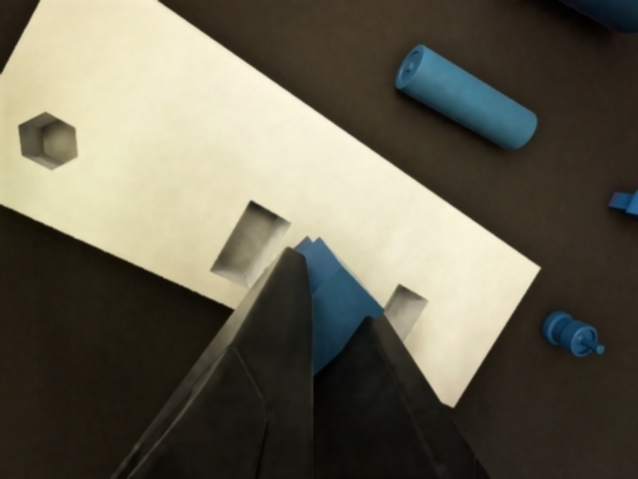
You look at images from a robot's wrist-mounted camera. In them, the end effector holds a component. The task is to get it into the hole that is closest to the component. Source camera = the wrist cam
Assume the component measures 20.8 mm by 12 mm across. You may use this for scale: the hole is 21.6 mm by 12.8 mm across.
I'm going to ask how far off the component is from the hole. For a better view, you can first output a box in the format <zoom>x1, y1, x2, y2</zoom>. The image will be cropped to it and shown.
<zoom>160, 160, 380, 380</zoom>
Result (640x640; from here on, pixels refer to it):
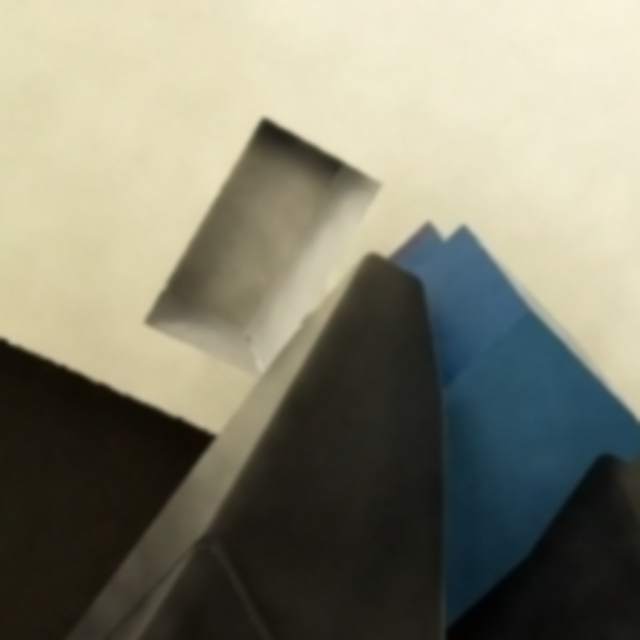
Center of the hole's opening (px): [264, 252]
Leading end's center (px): [384, 325]
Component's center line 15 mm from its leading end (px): [422, 408]
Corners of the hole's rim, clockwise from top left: [262, 116], [382, 183], [266, 381], [142, 323]
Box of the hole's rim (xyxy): [142, 116, 382, 381]
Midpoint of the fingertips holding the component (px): [427, 362]
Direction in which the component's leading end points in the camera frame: [-0.23, -0.30, 0.93]
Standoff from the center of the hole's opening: 20.2 mm
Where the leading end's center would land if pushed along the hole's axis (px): [334, 261]
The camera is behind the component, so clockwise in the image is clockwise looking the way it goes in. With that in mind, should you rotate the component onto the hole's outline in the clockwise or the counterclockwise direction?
Rotate it in the counterclockwise direction.
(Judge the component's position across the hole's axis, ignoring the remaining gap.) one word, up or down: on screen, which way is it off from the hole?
down
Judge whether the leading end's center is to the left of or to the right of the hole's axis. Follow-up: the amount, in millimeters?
6.5 mm right
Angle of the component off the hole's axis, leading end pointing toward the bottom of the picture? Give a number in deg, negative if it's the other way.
-4
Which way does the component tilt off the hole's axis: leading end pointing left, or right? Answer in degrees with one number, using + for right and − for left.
4
